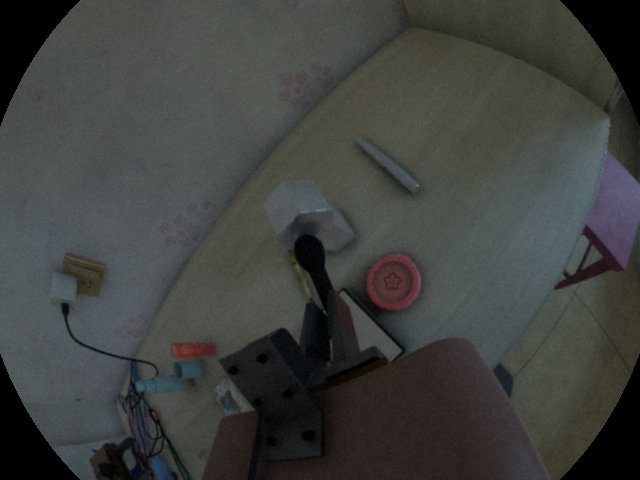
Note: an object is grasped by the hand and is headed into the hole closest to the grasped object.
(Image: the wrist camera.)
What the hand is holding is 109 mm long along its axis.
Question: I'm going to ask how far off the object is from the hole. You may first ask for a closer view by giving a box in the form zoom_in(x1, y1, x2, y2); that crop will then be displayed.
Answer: zoom_in(250, 200, 350, 300)
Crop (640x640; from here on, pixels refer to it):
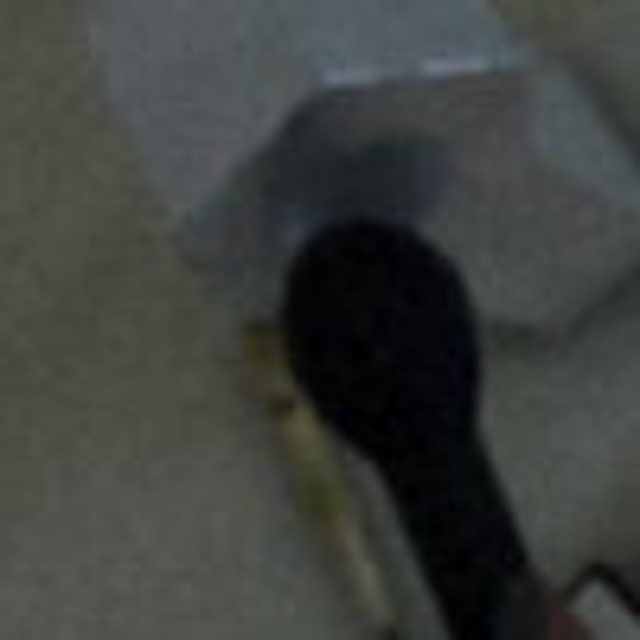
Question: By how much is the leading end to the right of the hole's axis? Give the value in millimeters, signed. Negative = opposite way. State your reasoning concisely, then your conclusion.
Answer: Leading end at (339, 234), hole at (369, 201)
Gap along the axis ≈ 2.7 mm
Pushed straight in, it lands at (331, 220)
Its miss has a component of 42.7 px to the left
Scale that way ≈ 6.87 px/mm
Offset = 42.7 / 6.87 = 6.2 mm
Answer: -6.2
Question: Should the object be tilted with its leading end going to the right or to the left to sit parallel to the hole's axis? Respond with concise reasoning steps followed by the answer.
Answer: Leading end at (339, 234)
50 mm back along its center line: (462, 534)
If it were straight, that would be at (495, 528)
The difference has a component of 31.1 px to the left
At about 7.73 px/mm, that's 31.1 / 7.73 = 4.0 mm
Its rear end leans asin(4.0 / 50) = 5° that way, so its leading end points to the right
Answer: left
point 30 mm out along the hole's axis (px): (460, 366)
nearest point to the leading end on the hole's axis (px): (377, 215)
